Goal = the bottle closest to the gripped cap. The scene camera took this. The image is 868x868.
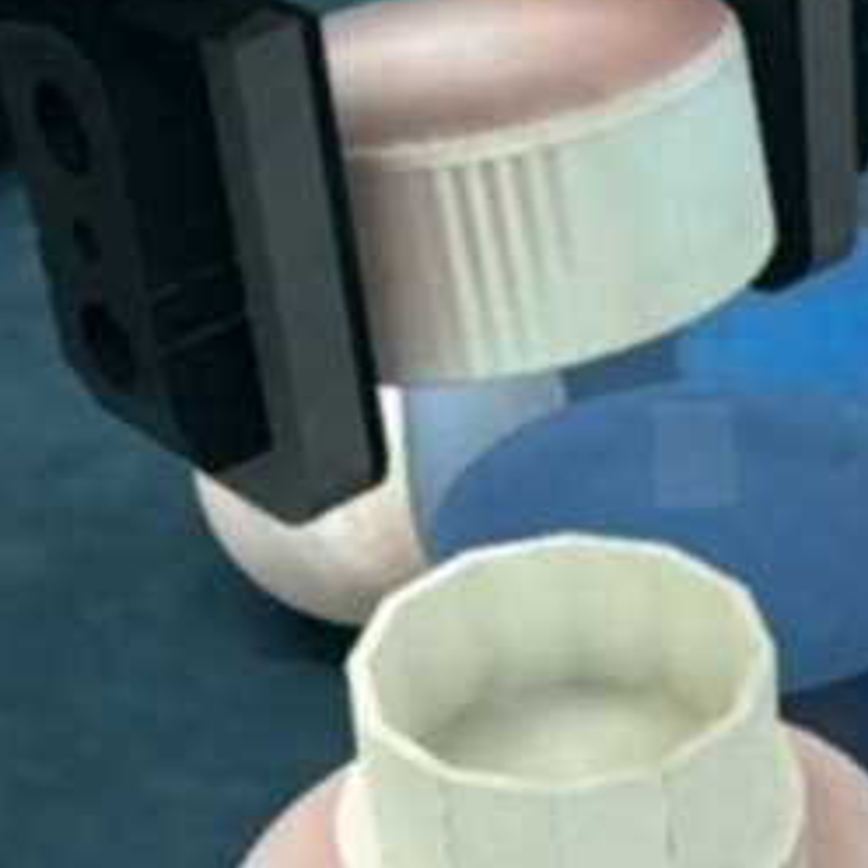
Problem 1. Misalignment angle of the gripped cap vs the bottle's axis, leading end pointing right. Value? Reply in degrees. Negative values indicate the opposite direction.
6

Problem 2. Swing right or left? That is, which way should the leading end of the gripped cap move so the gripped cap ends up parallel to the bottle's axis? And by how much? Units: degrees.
Left, 6°

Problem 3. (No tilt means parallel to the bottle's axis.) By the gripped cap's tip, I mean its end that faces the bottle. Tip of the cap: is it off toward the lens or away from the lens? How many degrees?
Toward the lens, 10°

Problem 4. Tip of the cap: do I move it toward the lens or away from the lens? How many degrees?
Away from the lens, 10°

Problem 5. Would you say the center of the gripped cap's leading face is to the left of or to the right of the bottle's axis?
Left

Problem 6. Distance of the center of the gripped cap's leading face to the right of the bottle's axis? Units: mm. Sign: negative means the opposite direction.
-1.5

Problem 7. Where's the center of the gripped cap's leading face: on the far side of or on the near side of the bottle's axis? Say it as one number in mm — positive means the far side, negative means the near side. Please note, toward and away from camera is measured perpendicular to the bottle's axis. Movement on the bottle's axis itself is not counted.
2.5

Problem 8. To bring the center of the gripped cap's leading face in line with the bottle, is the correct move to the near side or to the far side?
Near side
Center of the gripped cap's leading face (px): (511, 277)
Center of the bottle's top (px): (562, 656)
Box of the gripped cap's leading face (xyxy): [243, 179, 774, 390]
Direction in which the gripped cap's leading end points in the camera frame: [0.13, 0.89, 0.44]
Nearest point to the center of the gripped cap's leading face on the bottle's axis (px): (533, 292)
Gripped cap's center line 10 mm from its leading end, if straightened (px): (501, 158)
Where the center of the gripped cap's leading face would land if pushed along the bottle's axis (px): (541, 639)
